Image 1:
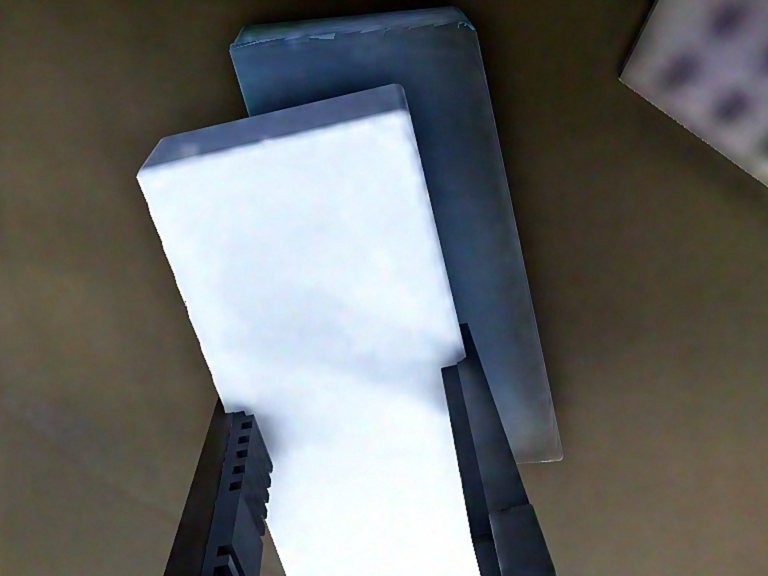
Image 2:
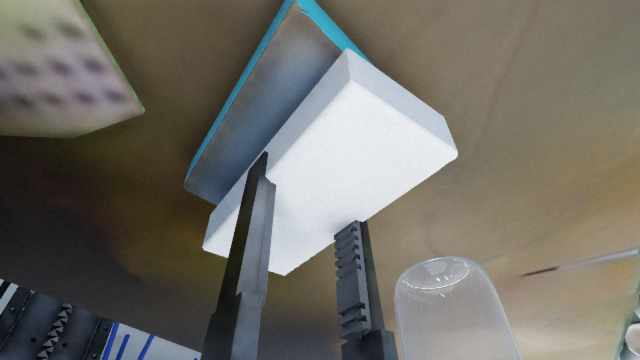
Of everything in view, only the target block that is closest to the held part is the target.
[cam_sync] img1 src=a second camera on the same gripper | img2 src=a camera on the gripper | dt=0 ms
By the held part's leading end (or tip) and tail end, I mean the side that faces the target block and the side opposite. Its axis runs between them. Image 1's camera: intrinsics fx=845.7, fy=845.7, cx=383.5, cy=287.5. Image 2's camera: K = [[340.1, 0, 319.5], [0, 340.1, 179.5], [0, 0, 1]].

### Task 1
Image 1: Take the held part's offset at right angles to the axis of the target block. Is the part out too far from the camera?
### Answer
Yes
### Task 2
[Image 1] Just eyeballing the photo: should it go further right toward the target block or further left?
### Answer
It should go further right.
